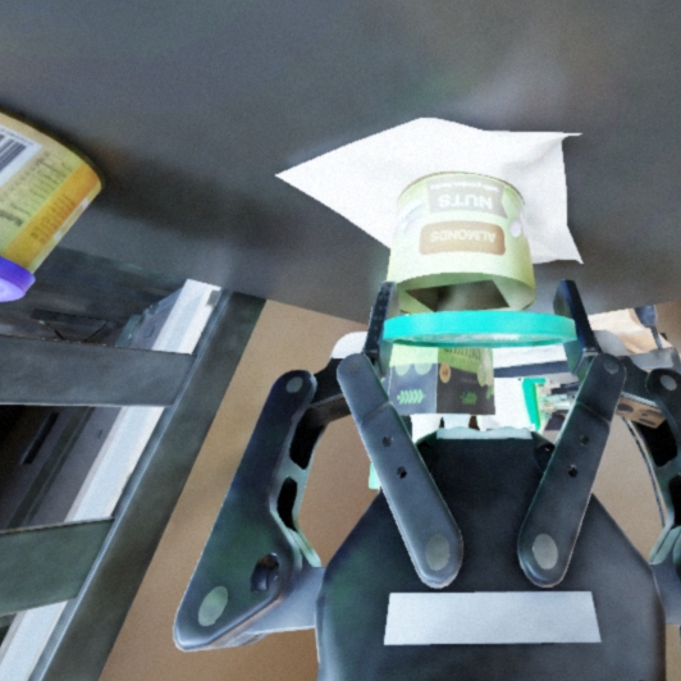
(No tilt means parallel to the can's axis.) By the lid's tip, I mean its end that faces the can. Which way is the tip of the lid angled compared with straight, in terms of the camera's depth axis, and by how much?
Toward the camera, 7°

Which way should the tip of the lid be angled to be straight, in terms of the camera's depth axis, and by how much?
Away from the camera, 7°

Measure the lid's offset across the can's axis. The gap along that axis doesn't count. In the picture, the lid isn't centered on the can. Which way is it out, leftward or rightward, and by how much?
Rightward, 8.6 mm

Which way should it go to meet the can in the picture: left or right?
Left

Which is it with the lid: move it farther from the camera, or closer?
Move it farther from the camera, 19.8 mm.

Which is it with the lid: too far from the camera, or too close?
Too close to the camera, 19.8 mm.

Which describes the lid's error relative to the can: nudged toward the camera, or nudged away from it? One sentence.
It's nudged toward the camera.
